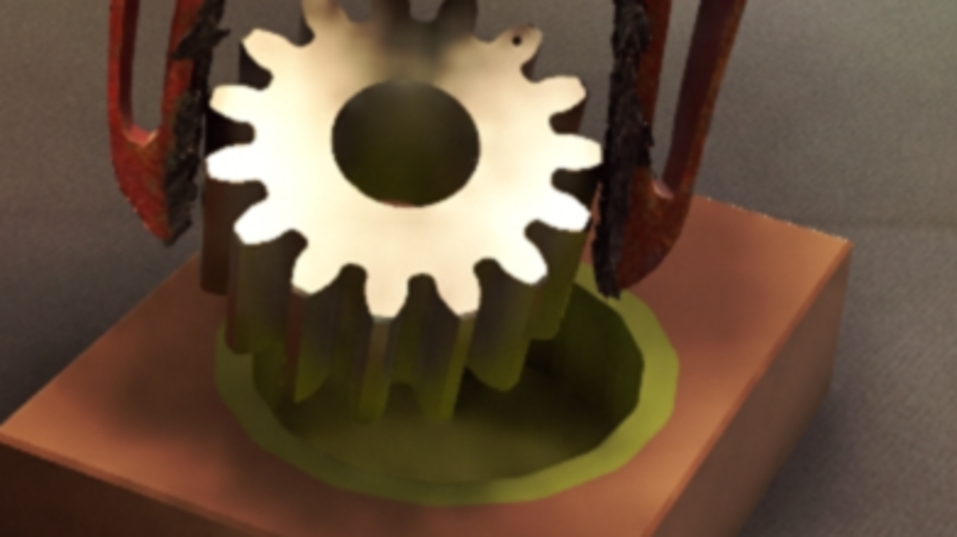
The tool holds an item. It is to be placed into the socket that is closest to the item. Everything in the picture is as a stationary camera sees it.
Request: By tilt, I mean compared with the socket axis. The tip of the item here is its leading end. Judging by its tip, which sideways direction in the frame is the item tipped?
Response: Left
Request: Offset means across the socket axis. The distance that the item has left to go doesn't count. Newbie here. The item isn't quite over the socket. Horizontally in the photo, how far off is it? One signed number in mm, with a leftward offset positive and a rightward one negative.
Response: +8 mm
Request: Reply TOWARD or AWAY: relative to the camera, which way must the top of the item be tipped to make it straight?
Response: AWAY
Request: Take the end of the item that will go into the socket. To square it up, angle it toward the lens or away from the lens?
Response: Toward the lens
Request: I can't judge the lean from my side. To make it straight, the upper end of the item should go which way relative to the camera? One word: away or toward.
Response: away
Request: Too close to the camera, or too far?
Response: Too far.
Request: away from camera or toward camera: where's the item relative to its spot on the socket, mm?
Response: away from camera, 2 mm
